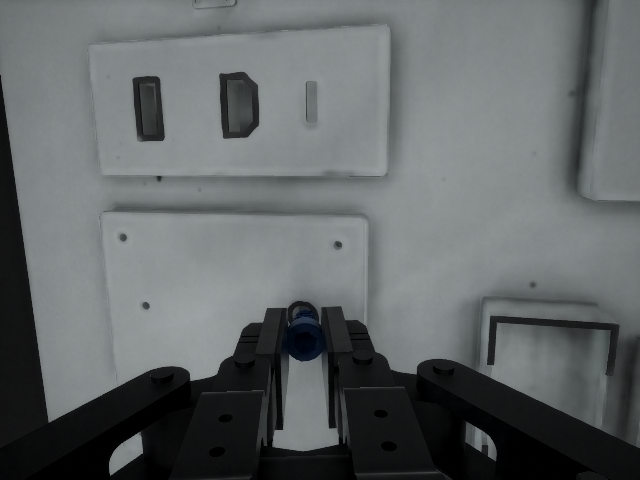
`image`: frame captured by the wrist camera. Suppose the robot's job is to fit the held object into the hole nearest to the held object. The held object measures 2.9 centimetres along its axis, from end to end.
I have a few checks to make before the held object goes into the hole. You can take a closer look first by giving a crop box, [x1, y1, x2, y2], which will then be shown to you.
[250, 270, 350, 370]
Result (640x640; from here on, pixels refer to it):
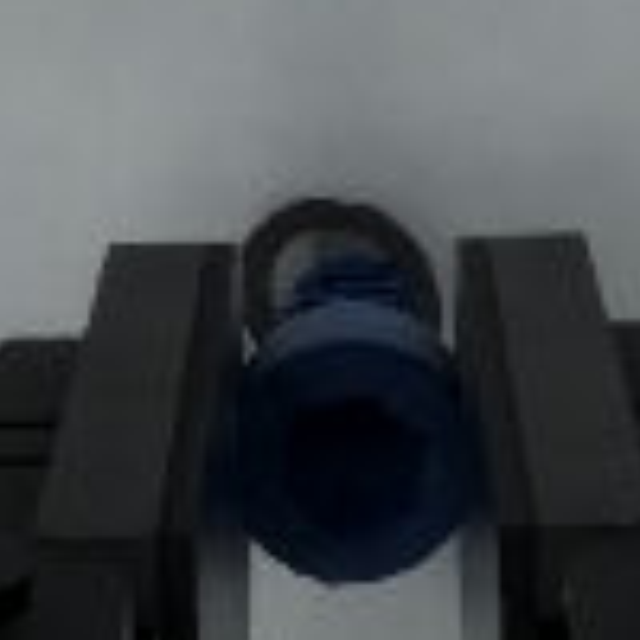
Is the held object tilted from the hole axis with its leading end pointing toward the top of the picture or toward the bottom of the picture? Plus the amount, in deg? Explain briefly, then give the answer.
Leading end at [352, 319]
20 mm back along its center line: [351, 416]
If it were straight, that would be at [258, 454]
The difference has a component of 40.0 px toward the top of the picture
At about 17.65 px/mm, that's 40.0 / 17.65 = 2.3 mm
Its rear end leans asin(2.3 / 20) = 7° that way, so its leading end points toward the bottom of the picture
So: 7° down
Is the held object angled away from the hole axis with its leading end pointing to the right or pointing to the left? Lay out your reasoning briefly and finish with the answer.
Leading end at [352, 319]
20 mm back along its center line: [351, 416]
If it were straight, that would be at [258, 454]
The difference has a component of 89.5 px to the right
At about 18.25 px/mm, that's 89.5 / 18.25 = 4.9 mm
Its rear end leans asin(4.9 / 20) = 14° that way, so its leading end points to the left
So: Left
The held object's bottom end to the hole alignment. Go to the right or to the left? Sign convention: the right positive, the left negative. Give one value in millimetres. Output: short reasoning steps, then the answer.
Leading end at [352, 319], hole at [337, 297]
Gap along the axis ≈ 3.9 mm
Pushed straight in, it lands at [368, 296]
Its miss has a component of 31.2 px to the right
Scale that way ≈ 15.94 px/mm
Offset = 31.2 / 15.94 = 2.0 mm
So: -2.0
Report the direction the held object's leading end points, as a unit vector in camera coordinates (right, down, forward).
[-0.03, -0.09, 1.00]
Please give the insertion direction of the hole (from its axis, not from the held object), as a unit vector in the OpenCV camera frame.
[0.22, -0.20, 0.96]
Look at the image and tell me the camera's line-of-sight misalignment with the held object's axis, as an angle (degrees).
15
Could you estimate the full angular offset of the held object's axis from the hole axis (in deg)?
16
